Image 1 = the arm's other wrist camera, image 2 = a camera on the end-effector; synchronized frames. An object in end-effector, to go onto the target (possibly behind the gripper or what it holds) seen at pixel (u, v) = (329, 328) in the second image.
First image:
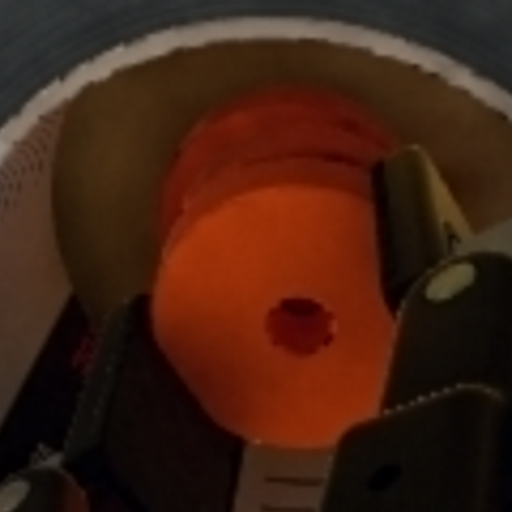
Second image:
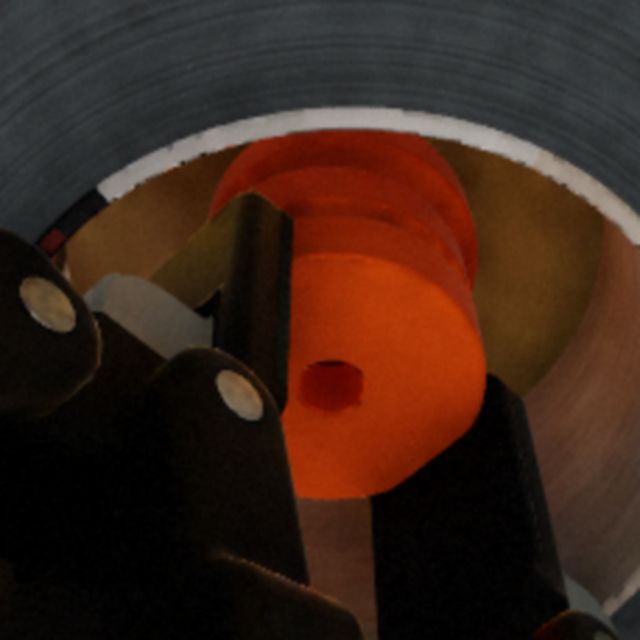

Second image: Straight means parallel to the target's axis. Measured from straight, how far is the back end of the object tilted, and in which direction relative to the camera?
3°, away from the camera
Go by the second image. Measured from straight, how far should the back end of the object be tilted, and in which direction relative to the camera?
3°, toward the camera
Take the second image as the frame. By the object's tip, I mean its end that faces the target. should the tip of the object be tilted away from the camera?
yes
